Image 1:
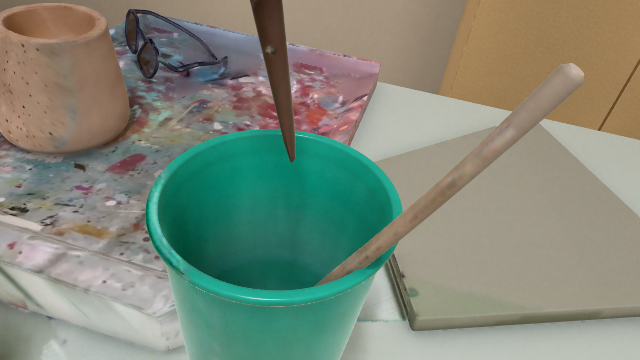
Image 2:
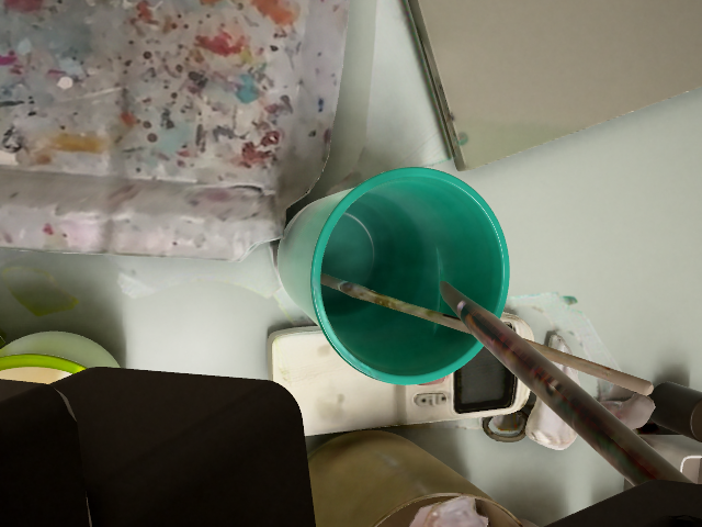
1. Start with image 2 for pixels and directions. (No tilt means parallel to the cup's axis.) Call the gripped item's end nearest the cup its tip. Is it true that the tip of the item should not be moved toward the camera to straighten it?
No
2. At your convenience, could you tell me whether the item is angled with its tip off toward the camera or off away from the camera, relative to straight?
Away
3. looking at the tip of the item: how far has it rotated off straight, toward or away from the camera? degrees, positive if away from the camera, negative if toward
+10°
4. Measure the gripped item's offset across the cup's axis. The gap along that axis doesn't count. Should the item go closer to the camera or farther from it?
Closer
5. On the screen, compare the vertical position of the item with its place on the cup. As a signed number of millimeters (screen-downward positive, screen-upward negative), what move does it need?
-1.2 mm
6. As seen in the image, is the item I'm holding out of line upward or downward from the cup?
downward
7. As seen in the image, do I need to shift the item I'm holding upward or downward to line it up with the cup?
upward
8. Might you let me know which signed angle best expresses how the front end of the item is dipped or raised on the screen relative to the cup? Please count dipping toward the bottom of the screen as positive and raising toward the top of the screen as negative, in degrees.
-7°
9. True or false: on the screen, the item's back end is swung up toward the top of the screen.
False
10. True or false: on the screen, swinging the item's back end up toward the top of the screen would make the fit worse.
False
